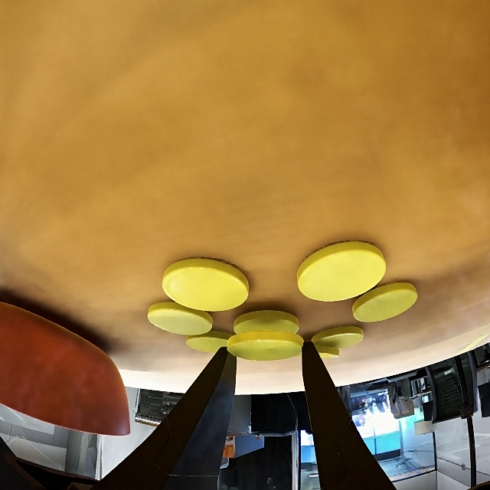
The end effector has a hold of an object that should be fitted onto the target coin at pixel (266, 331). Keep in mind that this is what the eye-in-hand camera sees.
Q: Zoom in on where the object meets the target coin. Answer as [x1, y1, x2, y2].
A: [190, 260, 330, 400]
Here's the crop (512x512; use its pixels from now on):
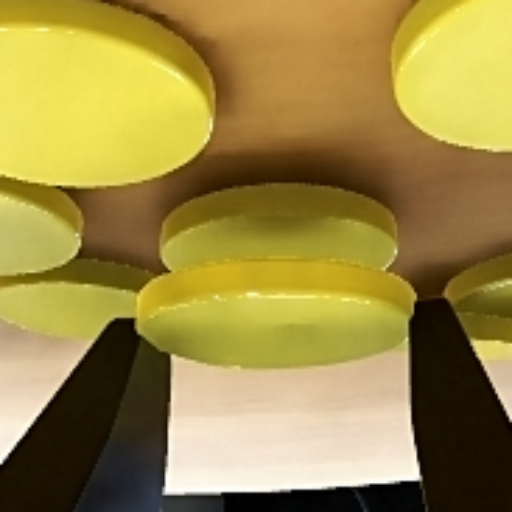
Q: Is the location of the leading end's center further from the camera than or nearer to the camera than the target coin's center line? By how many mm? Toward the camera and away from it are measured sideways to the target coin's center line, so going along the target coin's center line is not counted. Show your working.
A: Leading end at (276, 303), target coin at (278, 260)
Gap along the axis ≈ 9.7 mm
Pushed straight on, it lands at (275, 217)
Its miss has a component of 42.9 px nearer to the camera
Scale that way ≈ 3.27 px/mm
Offset = 42.9 / 3.27 = 13.1 mm
=> Nearer, 13.1 mm
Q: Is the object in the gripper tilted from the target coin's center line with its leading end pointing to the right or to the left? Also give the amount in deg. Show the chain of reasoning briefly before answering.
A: Leading end at (276, 303)
10 mm back along its center line: (276, 397)
If it were straight, that would be at (277, 397)
The difference has a component of 1.3 px to the left
At about 10.23 px/mm, that's 1.3 / 10.23 = 0.1 mm
Its tail end leans asin(0.1 / 10) = 1° that way, so its leading end points to the right
=> Right, 1°
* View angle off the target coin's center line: 69°
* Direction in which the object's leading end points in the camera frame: [0.04, -0.77, 0.64]
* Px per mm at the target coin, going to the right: 8.4
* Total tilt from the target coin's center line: 1°
